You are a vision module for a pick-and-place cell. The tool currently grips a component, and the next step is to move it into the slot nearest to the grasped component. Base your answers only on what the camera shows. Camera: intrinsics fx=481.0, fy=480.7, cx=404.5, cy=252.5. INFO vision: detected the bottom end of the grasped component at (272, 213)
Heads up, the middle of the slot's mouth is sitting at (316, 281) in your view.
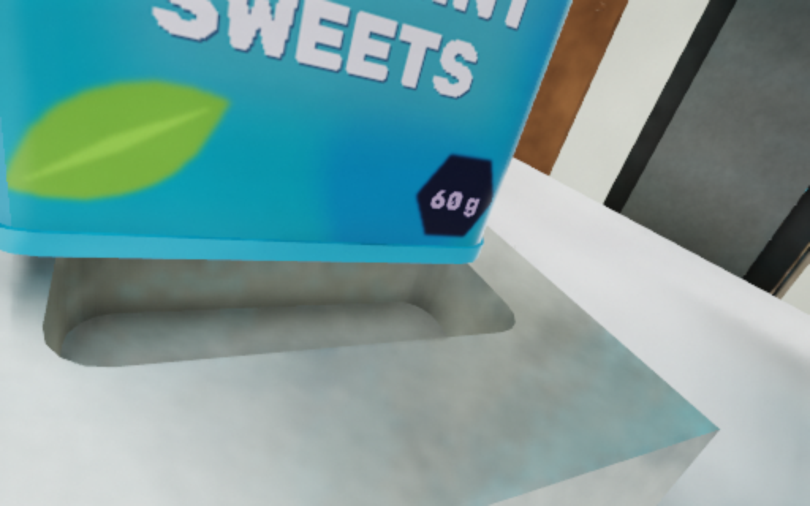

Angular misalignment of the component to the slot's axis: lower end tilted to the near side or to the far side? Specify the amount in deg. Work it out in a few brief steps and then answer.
If it were straight, the component would be seen about 64° from end-on
It's seen about 65° from end-on
Its top leans 65 - 64 = 1° to the far side, so its lower end points to the near side
Answer: 1° to the near side
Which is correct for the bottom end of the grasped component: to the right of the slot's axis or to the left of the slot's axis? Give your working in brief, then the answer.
Lower end at (272, 213), slot at (316, 281)
Gap along the axis ≈ 12.5 mm
Pushed straight in, it lands at (262, 267)
Its miss has a component of 55.3 px left
Scale that way ≈ 4.97 px/mm
Offset = 55.3 / 4.97 = 11.1 mm
Answer: left
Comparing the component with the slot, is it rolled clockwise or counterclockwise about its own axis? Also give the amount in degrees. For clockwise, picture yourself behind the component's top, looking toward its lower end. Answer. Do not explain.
2° clockwise
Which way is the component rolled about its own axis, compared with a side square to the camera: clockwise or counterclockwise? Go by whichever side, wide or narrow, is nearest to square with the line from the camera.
counterclockwise
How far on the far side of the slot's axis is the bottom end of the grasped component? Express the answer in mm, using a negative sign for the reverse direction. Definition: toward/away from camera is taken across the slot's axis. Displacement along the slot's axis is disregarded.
+1.3
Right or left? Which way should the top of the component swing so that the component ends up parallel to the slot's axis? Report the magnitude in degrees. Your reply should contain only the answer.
1° right
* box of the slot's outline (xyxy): [33, 224, 531, 374]
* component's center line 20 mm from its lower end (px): (289, 111)
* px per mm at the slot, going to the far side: 2.6
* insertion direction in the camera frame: [-0.28, 0.85, 0.45]
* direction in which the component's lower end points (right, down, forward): [-0.27, 0.86, 0.43]
